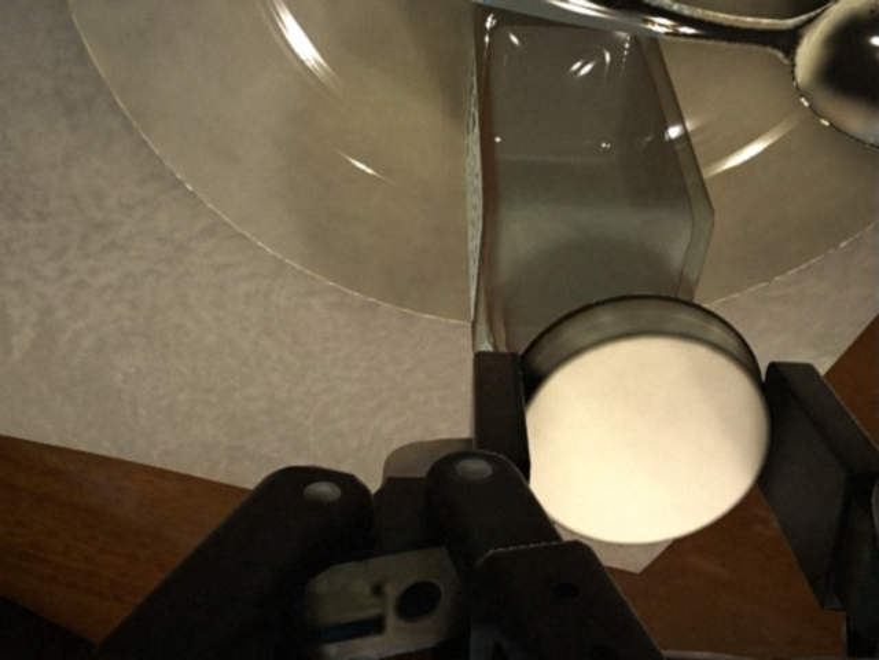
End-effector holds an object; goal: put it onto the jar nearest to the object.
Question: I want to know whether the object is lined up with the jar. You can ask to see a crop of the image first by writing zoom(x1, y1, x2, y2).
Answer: zoom(359, 140, 879, 660)
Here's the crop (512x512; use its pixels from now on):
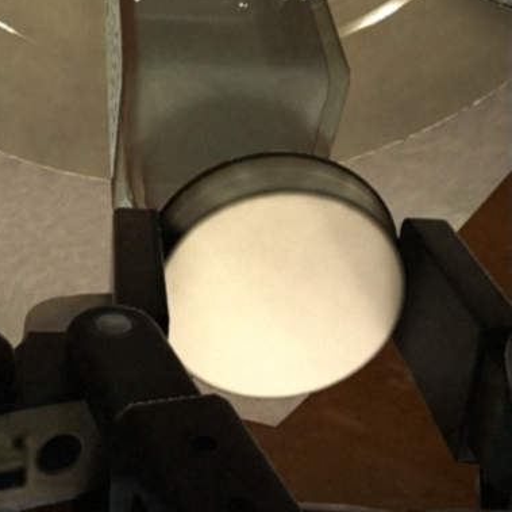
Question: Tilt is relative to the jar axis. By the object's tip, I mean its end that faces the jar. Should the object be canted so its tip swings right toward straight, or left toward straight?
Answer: Right
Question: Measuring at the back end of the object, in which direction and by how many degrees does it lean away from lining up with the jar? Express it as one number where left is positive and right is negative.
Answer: -3.1°
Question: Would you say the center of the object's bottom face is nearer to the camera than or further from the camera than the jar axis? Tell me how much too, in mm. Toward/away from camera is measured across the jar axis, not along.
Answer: 0.1 mm nearer
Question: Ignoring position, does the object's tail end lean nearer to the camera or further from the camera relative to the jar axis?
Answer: Nearer
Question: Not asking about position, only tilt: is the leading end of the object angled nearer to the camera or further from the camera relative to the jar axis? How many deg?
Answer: 14.4° further
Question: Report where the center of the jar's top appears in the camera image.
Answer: (238, 236)
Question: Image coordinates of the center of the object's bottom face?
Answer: (268, 263)
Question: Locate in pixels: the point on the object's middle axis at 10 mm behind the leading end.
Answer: (277, 296)
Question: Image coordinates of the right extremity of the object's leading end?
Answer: (396, 240)
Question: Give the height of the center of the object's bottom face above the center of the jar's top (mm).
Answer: 7.5
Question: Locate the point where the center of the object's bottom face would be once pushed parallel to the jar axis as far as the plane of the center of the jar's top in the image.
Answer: (262, 232)
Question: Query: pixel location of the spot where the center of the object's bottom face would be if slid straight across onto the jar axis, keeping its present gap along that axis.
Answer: (243, 267)
